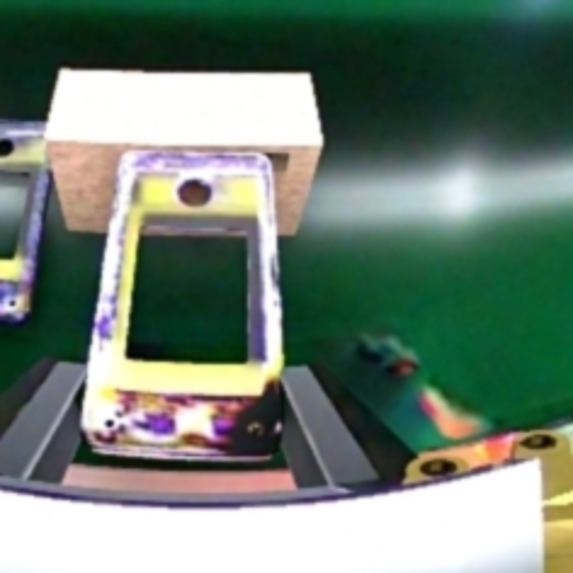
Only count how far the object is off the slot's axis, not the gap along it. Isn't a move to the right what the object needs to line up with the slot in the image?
Yes
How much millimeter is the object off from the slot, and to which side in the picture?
4.7 mm to the left
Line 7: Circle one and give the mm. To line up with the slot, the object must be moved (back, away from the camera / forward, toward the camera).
Back, away from the camera, 5.5 mm
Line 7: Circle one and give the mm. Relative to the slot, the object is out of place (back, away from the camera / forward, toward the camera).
Forward, toward the camera, 5.5 mm
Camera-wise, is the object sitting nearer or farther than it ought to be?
nearer
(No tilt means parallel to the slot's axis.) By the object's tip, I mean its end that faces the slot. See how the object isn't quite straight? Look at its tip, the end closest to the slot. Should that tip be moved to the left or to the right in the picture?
Left
